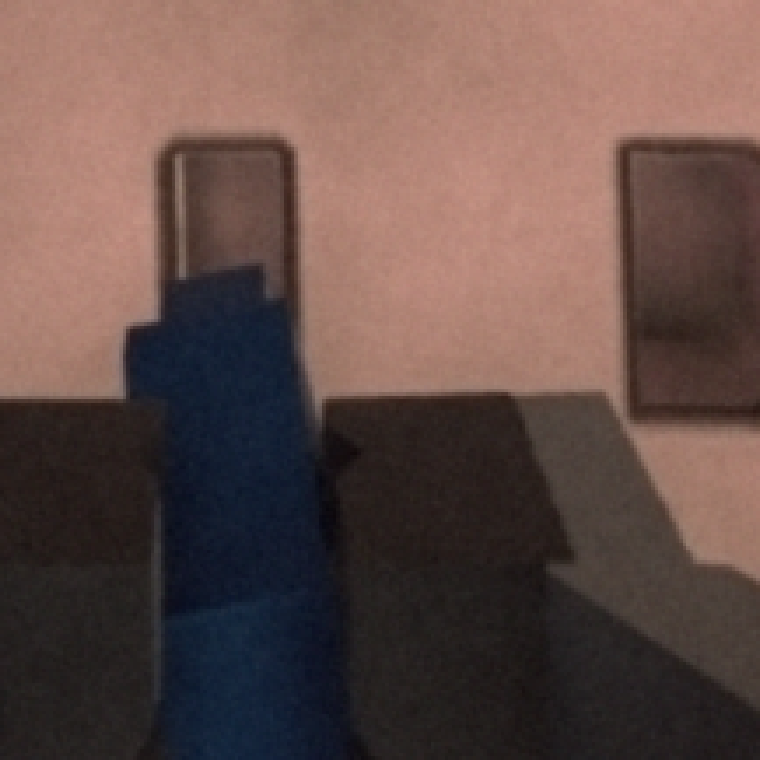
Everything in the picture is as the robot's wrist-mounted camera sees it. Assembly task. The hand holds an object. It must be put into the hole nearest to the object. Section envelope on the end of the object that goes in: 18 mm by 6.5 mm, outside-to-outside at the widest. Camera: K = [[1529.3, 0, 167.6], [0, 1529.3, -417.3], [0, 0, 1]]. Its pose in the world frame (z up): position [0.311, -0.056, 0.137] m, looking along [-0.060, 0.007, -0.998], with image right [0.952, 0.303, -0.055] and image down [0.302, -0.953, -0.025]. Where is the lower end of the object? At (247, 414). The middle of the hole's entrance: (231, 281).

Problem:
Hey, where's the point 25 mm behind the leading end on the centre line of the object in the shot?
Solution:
(260, 693)

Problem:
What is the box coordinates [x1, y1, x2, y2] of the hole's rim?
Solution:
[173, 152, 289, 410]

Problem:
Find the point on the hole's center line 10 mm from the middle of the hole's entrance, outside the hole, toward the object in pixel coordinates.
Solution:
(229, 341)

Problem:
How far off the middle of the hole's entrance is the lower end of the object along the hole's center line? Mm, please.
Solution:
26.4 mm

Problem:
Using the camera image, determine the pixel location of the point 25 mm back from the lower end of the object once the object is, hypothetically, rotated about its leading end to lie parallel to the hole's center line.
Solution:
(246, 700)

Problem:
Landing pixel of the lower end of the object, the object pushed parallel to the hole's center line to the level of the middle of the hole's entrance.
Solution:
(248, 240)

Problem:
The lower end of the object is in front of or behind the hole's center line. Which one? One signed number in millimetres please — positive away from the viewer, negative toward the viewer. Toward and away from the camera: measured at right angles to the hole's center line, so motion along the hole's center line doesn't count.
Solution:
-3.3

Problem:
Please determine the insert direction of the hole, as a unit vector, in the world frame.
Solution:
[0.00, 0.00, -1.00]

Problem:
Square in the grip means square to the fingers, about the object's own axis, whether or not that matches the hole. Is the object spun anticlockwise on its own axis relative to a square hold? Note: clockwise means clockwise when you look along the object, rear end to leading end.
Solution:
yes

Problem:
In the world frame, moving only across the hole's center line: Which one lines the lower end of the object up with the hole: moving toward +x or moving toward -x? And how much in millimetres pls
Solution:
-x, 0.3 mm

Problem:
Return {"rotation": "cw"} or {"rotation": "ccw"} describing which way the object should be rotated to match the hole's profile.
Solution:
{"rotation": "cw"}

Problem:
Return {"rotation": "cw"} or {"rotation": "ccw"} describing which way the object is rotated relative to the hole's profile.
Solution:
{"rotation": "ccw"}

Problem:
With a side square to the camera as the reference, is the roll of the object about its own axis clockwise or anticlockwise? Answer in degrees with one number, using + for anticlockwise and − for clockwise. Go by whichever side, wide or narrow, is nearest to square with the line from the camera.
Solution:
12

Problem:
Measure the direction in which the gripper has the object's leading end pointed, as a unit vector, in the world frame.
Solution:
[-0.02, -0.02, -1.00]

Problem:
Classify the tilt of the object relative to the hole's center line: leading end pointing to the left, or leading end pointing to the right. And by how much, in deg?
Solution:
left, 1 deg

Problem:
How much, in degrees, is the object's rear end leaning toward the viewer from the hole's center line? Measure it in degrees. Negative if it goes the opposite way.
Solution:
1

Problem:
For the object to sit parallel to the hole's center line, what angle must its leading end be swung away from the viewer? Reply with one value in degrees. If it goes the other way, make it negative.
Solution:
-1

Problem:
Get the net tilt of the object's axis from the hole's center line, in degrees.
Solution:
2 deg
